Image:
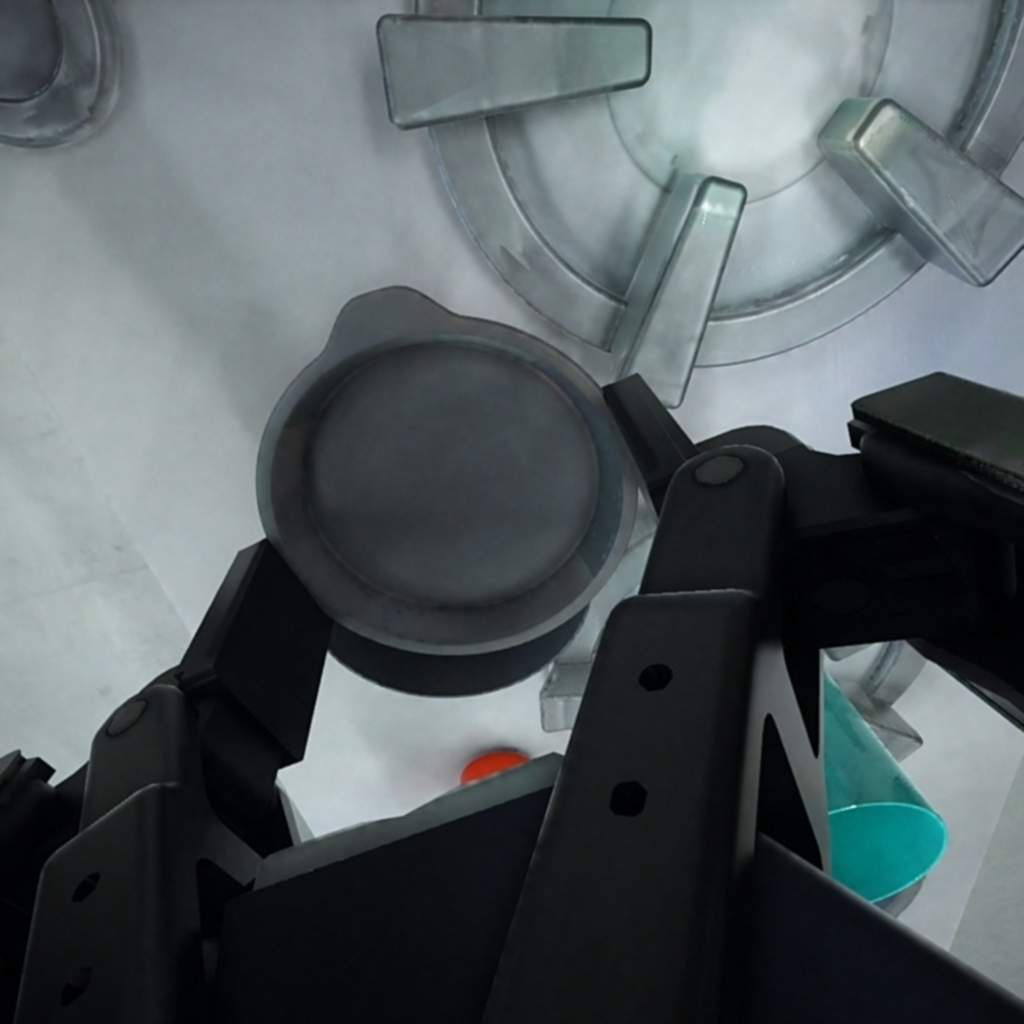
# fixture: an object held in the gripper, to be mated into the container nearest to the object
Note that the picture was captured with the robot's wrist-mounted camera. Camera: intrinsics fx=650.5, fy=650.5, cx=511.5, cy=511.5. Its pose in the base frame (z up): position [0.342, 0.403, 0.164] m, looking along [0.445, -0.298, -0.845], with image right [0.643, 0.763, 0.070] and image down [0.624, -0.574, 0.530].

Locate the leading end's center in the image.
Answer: (452, 486)

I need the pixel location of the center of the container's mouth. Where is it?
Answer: (448, 597)

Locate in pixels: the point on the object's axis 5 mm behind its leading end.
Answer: (450, 498)

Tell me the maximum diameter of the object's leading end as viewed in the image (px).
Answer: 308 px

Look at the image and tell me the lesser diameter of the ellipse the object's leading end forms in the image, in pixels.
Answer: 275 px

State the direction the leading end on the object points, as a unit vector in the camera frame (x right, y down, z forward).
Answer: [-0.04, -0.48, 0.88]

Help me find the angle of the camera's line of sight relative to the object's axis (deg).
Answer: 26.5°

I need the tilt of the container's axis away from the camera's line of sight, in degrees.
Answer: 39.5°

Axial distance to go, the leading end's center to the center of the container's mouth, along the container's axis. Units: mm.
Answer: 3.1 mm

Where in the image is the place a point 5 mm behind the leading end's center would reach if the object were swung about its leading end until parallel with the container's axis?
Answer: (451, 499)

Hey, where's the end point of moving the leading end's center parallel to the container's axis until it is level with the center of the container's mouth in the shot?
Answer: (452, 478)

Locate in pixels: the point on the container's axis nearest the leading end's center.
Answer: (448, 606)

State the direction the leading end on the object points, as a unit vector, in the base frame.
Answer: [0.07, -0.01, -1.00]

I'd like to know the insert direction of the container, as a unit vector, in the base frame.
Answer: [0.00, 0.00, -1.00]

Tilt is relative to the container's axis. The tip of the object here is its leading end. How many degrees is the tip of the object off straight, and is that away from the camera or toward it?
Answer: 3.4°, away from the camera

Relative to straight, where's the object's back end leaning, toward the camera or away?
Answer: It's leaning toward the camera.

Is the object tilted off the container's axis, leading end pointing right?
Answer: yes

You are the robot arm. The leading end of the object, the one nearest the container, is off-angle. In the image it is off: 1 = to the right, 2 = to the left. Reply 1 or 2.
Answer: 1

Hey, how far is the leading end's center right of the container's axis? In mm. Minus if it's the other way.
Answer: 0.2

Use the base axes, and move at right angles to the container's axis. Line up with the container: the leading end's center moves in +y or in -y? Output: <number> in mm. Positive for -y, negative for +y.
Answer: 20.3

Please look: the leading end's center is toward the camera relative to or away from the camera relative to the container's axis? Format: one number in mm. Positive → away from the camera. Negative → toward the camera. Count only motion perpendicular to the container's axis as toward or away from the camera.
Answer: -29.1

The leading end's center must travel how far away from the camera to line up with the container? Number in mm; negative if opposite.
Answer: 29.1
